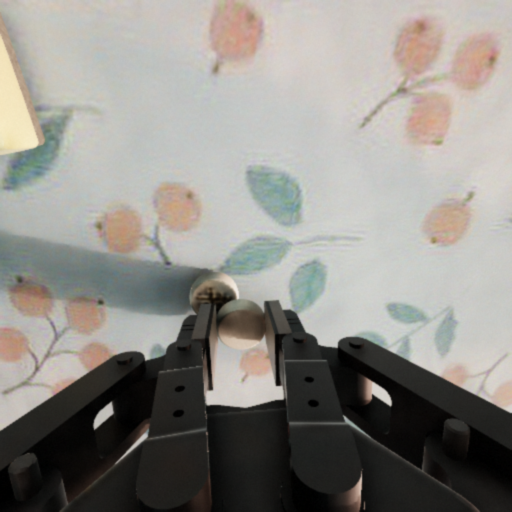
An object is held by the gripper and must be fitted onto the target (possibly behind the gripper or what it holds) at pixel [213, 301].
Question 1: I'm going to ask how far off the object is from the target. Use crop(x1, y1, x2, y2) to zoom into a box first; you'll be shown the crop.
crop(140, 230, 300, 390)
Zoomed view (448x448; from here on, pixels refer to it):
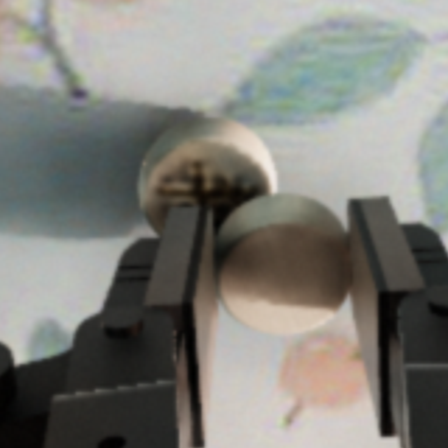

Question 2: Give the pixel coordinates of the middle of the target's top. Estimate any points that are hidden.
(206, 199)

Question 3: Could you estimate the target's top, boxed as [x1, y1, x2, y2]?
[139, 137, 274, 256]

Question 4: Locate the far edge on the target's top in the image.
(205, 257)

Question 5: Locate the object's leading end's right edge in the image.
(348, 248)

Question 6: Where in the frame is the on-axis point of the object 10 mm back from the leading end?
(283, 281)

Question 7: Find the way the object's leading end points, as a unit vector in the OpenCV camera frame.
[-0.07, -0.41, 0.91]

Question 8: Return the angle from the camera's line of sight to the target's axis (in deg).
28

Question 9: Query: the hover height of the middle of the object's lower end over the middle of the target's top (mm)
2.1

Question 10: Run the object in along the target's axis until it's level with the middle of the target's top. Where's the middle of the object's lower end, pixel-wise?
(281, 241)

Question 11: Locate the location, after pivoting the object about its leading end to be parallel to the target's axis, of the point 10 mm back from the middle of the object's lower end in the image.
(283, 278)

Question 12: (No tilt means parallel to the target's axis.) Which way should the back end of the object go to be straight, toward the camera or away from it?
Toward the camera, by 4°.

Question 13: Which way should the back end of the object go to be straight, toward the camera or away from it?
Toward the camera, by 4°.

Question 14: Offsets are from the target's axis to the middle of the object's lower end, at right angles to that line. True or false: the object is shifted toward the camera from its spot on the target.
False

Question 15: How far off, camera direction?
8.3 mm too far from the camera.
